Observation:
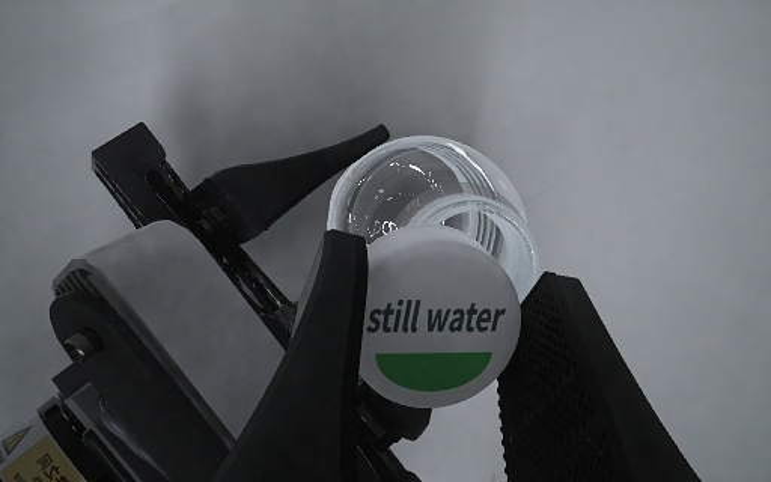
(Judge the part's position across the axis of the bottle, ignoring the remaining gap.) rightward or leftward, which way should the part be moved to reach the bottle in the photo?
rightward

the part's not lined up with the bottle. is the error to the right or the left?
to the left

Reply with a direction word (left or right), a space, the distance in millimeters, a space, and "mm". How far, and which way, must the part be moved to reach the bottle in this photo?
right 11 mm

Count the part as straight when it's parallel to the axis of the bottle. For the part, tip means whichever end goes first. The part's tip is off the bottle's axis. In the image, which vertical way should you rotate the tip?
Down

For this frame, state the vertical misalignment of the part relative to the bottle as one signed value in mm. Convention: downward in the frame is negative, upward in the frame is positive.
-6 mm

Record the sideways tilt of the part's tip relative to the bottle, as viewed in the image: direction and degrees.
Left, 5°

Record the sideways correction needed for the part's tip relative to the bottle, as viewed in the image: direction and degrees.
Right, 5°

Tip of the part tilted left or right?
Left
